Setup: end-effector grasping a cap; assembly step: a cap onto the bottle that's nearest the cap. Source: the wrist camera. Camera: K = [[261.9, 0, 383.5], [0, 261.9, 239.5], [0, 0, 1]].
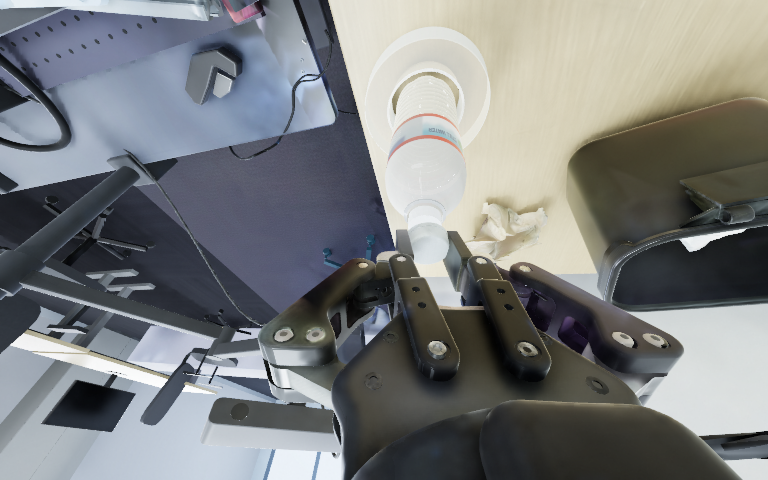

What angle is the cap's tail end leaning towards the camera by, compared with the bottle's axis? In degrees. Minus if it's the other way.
4.9
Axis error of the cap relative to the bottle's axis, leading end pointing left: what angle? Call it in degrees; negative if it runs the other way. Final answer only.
6.0
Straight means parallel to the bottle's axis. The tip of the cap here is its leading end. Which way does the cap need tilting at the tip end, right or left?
Right
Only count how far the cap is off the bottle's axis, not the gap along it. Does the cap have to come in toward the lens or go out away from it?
in
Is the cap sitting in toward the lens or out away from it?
out
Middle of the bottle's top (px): [424, 227]
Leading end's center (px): [426, 238]
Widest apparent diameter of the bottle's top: 33 px
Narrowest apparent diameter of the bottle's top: 23 px
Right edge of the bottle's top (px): [441, 227]
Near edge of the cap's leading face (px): [425, 222]
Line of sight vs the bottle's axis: 46.7 deg
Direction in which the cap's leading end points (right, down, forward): [0.01, -0.70, 0.72]
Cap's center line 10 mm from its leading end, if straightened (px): [426, 250]
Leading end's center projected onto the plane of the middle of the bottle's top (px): [426, 228]
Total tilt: 7.8 deg
